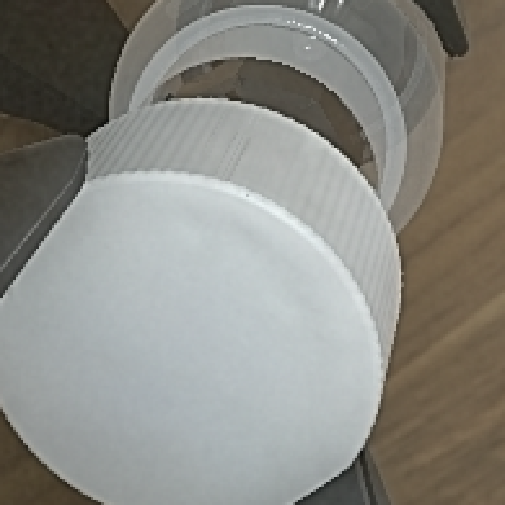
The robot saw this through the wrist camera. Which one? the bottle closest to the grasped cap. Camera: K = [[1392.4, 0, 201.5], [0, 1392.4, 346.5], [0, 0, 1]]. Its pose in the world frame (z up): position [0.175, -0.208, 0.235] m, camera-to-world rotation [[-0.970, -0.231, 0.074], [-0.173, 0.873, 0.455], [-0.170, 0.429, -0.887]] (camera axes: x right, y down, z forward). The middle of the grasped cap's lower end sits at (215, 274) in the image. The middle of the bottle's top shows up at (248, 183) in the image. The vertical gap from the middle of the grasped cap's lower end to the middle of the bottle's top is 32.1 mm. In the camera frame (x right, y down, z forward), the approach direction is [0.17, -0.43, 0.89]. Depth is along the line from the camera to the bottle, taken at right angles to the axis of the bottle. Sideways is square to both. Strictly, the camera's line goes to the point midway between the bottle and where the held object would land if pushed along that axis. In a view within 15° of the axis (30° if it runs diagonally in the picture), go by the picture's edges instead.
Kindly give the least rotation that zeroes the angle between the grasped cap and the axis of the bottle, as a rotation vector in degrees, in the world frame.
[5, -2, 0]

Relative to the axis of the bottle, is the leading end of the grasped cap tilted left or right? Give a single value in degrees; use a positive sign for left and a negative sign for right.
-1

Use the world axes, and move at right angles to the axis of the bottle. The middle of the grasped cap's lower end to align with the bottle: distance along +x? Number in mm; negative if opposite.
0.9

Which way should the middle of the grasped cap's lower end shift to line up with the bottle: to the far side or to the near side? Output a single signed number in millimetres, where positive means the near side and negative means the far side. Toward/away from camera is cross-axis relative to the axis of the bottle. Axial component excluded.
-1.9

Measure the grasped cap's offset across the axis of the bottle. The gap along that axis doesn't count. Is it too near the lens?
Yes

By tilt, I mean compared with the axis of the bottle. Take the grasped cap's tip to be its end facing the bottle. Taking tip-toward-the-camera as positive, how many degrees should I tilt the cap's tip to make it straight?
-5 degrees

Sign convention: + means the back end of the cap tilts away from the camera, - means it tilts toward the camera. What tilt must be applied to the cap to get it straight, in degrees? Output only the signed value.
-5
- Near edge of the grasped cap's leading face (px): (283, 114)
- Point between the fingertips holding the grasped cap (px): (183, 338)
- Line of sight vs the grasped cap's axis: 30°
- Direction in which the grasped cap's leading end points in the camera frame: [0.21, -0.50, 0.84]
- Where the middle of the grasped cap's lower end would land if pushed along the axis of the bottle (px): (258, 171)
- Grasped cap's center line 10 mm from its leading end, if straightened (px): (198, 315)
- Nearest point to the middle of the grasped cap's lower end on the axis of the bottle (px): (203, 287)
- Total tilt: 5°
